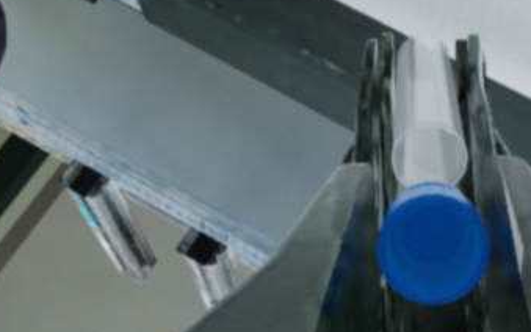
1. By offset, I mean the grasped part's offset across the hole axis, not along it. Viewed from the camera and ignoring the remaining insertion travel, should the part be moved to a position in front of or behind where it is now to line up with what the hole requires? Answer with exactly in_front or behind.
behind

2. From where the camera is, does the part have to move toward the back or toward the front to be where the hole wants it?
back

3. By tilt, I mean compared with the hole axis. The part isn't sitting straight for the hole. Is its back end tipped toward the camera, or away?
Toward

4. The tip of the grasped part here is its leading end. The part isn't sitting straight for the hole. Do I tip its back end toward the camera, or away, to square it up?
Away
